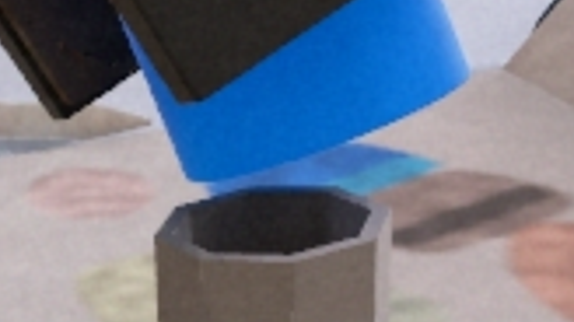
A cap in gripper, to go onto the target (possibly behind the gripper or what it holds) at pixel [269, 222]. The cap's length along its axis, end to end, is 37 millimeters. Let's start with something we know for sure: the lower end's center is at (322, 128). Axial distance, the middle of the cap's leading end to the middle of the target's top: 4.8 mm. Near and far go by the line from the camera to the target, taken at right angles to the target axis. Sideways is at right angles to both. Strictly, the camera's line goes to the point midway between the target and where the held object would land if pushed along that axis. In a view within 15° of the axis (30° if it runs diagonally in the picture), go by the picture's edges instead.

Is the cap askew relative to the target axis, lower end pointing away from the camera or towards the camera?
Towards
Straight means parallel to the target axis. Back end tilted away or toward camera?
away
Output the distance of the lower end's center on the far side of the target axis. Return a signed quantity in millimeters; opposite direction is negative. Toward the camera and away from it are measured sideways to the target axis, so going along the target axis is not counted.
+10.6
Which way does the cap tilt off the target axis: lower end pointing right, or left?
Right
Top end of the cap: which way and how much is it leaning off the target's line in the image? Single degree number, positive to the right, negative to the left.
-19°
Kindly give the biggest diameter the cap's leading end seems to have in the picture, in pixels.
304
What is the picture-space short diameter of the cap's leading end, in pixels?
41
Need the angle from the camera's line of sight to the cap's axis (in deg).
81
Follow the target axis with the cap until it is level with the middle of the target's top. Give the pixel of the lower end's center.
(322, 177)
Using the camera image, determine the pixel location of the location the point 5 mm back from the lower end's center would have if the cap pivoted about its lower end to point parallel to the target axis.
(322, 75)
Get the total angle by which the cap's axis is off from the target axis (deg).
21
